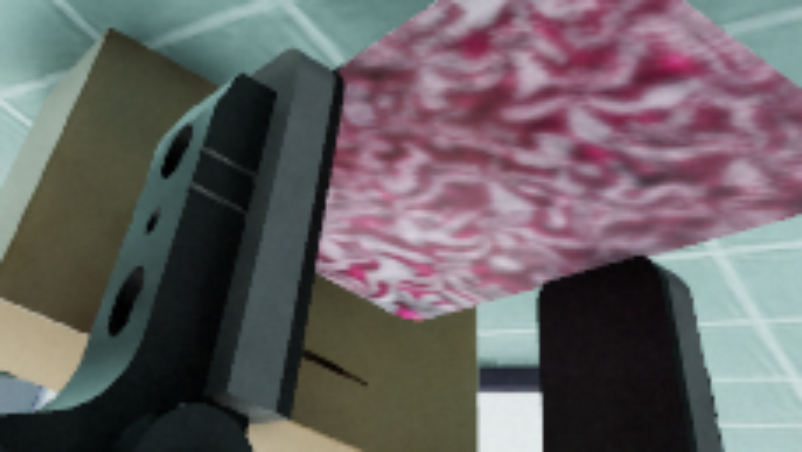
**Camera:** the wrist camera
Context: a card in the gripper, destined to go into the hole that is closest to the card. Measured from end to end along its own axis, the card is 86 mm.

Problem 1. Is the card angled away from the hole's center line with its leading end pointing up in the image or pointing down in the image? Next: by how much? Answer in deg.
Up, 0.5 degrees
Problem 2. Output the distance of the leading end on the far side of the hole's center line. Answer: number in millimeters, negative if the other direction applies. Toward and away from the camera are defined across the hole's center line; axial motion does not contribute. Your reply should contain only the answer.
-2.8
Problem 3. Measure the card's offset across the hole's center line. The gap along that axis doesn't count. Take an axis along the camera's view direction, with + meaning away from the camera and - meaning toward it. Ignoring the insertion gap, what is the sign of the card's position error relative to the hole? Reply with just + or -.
-
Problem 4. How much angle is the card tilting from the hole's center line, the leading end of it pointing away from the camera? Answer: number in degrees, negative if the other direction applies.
-0.3
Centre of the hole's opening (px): [250, 328]
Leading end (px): [287, 259]
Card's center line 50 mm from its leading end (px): [497, 170]
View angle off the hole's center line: 33.2 degrees
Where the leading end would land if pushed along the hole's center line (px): [226, 286]
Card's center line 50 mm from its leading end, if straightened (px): [494, 167]
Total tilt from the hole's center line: 0.6 degrees
